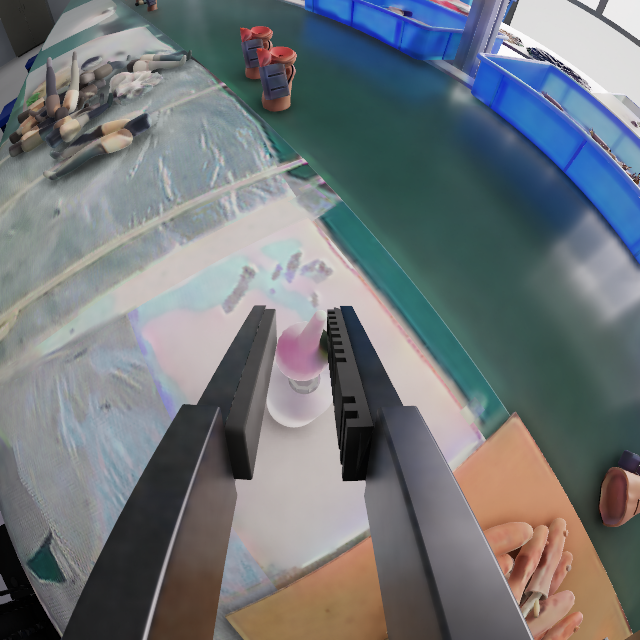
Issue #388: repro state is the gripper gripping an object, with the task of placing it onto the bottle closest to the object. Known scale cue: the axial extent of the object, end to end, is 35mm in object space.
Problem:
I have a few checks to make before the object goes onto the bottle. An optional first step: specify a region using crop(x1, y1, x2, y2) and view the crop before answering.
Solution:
crop(220, 260, 390, 430)
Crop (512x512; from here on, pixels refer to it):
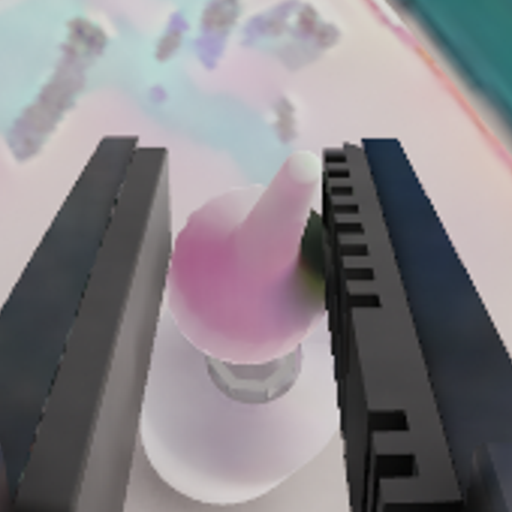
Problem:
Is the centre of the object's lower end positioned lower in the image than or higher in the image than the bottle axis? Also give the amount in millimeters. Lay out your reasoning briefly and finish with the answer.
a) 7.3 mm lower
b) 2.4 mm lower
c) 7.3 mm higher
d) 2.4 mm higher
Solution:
Bottom at (243, 288), bottle at (252, 348)
Gap along the axis ≈ 35.1 mm
Pushed straight on, it lands at (243, 365)
Its miss has a component of 16.9 px down in the image
Scale that way ≈ 6.97 px/mm
Offset = 16.9 / 6.97 = 2.4 mm
Answer: b
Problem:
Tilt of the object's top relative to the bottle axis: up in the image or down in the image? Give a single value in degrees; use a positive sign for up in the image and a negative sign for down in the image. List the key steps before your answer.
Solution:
Bottom at (243, 288)
30 mm back along its center line: (287, 187)
If it were straight, that would be at (243, 170)
The difference has a component of 14.7 px down in the image
At about 11.9 px/mm, that's 14.7 / 11.9 = 1.2 mm
Its top leans asin(1.2 / 30) = 2° that way, so its bottom points up in the image
Answer: -2
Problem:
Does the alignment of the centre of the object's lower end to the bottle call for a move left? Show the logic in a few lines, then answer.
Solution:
Bottom at (243, 288), bottle at (252, 348)
Gap along the axis ≈ 35.1 mm
Pushed straight on, it lands at (243, 365)
Its miss has a component of 9.1 px left
Scale that way ≈ 7.21 px/mm
Offset = 9.1 / 7.21 = 1.3 mm
Answer: No
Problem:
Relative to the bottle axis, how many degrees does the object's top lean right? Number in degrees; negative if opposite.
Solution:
6
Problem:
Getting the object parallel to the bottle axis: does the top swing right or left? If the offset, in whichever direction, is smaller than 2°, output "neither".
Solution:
Left
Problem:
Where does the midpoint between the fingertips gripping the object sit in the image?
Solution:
(249, 199)
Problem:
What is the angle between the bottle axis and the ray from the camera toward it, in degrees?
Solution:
14
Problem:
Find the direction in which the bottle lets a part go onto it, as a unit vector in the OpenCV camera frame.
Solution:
[-0.05, 0.40, 0.91]
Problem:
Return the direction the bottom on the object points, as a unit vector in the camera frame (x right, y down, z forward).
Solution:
[-0.17, 0.36, 0.92]
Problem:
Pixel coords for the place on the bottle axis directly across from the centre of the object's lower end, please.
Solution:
(255, 267)
